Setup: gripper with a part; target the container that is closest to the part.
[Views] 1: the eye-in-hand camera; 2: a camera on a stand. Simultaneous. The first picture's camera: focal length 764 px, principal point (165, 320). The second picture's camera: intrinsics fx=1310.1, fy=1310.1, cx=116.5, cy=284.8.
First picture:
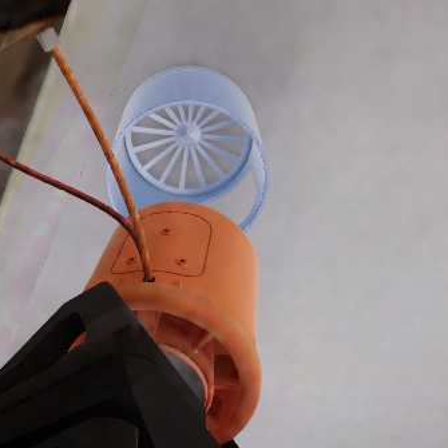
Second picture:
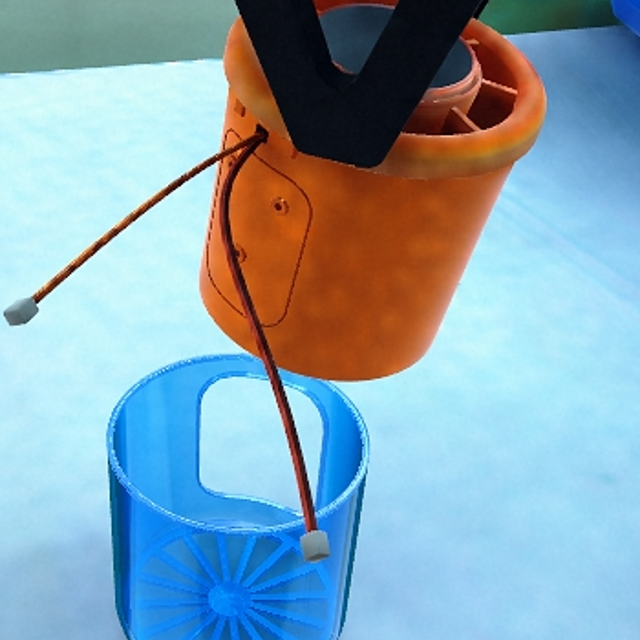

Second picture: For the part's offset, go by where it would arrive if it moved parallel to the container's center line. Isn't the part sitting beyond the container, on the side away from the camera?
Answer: Yes

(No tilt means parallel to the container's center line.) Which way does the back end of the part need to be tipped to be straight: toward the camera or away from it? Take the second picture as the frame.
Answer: The back end needs to be tipped away from the camera.

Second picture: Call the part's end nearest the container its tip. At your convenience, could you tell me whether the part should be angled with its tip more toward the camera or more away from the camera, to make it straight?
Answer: Toward

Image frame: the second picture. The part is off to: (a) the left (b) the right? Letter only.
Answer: b

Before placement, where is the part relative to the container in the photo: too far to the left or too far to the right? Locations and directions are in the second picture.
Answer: It's too far to the right.

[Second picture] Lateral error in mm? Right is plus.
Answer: 14.7 mm

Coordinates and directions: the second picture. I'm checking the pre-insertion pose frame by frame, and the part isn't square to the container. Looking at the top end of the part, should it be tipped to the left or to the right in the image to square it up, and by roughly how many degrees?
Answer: To the left, about 9°

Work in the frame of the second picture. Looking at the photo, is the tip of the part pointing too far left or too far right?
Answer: It's pointing too far left.
